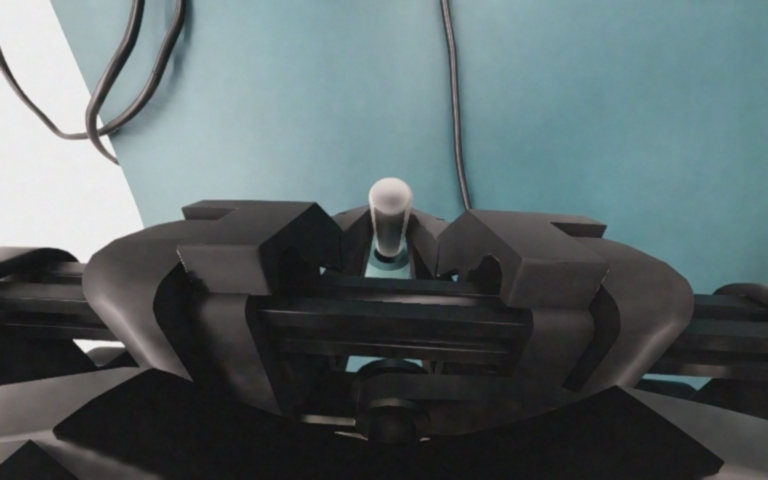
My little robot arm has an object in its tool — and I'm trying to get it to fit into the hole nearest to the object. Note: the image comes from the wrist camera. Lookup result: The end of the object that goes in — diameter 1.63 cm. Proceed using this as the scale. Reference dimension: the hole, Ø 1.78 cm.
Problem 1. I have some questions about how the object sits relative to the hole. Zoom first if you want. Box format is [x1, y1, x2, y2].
[280, 130, 450, 300]
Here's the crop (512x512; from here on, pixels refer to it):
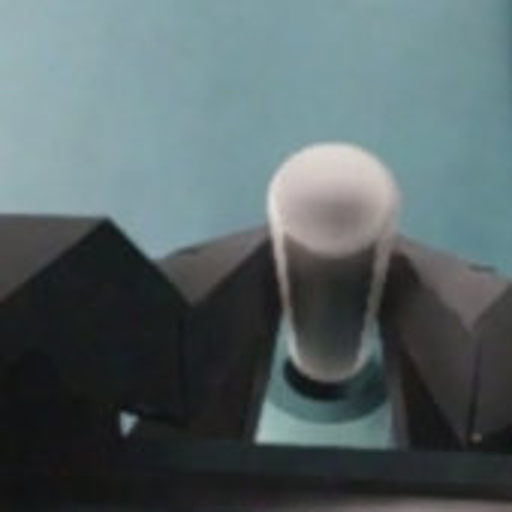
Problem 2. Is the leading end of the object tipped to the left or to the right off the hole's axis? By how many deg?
0°
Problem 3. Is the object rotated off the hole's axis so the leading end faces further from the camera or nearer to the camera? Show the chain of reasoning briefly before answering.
If it were straight, the object would be seen about 46° from end-on
It's seen about 18° from end-on
Its back end leans 46 - 18 = 28° nearer to the camera, so its leading end points further from the camera
Answer: further
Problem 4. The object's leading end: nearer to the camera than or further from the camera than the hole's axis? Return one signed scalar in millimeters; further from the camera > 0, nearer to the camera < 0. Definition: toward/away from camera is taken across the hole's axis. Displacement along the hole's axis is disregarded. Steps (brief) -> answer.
Leading end at (329,345), hole at (325,370)
Gap along the axis ≈ 6.9 mm
Pushed straight in, it lands at (327,369)
Its miss has a component of 1.0 px further from the camera
Scale that way ≈ 3.45 px/mm
Offset = 1.0 / 3.45 = 0.3 mm
Answer: 0.3
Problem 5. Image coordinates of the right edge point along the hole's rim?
(368,373)
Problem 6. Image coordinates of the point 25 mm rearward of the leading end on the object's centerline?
(332,299)
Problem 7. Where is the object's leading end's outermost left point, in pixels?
(289,343)
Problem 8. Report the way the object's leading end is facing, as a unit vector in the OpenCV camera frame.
[0.00, 0.33, 0.94]
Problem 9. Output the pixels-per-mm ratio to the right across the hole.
4.8
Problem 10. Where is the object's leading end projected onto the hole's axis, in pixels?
(327,346)
